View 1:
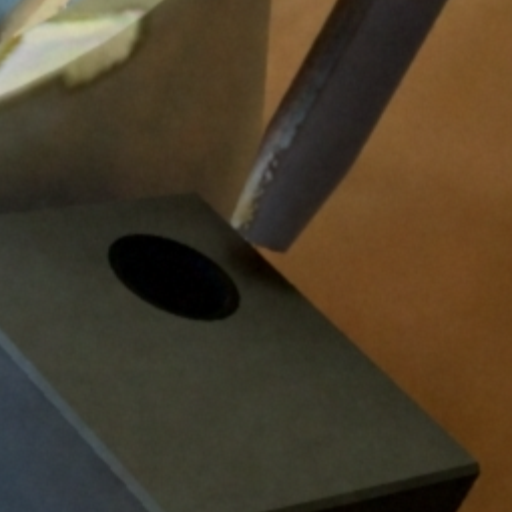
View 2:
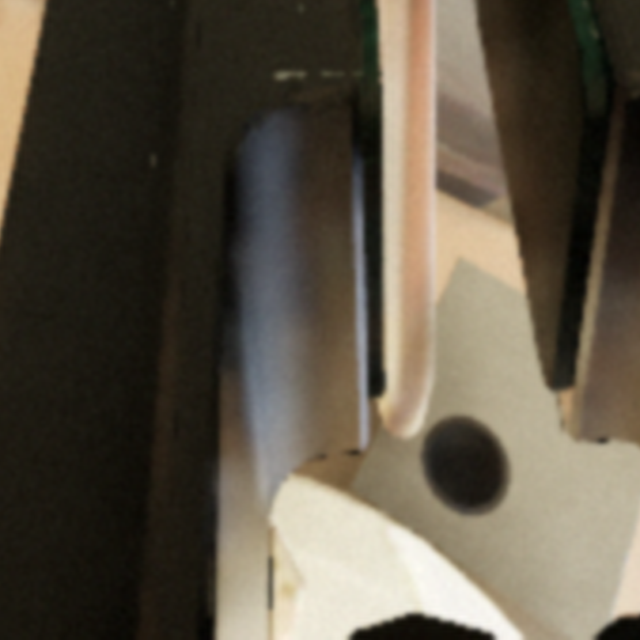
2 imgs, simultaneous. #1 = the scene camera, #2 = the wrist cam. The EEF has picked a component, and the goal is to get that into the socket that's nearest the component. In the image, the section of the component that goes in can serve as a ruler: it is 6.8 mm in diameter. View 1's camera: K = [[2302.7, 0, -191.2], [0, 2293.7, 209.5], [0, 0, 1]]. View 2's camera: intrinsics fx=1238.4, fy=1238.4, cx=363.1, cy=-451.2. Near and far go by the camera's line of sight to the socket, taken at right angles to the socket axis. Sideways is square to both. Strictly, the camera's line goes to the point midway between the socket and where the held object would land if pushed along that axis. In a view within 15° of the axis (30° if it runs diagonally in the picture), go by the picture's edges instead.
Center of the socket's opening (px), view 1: [174, 276]
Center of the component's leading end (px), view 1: [259, 235]
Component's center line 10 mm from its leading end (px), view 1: [323, 121]
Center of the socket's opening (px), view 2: [466, 464]
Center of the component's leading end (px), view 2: [403, 415]
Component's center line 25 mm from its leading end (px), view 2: [401, 269]
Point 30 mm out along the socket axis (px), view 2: [528, 298]
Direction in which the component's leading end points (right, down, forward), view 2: [0.02, 0.91, 0.42]
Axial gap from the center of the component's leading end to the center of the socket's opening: 2 mm
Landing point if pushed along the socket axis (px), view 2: [399, 427]
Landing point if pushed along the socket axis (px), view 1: [247, 260]
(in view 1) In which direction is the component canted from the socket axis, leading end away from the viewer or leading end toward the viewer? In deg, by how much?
Toward, 11 degrees
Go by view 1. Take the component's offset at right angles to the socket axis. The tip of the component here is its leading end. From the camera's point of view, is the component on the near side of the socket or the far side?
The far side.
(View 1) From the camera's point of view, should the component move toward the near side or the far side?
Toward the near side.
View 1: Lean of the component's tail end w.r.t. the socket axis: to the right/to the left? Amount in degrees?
Right, 3 degrees
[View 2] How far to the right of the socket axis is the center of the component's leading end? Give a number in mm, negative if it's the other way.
-8
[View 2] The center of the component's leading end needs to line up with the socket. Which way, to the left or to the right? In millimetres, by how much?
Right, 8 mm
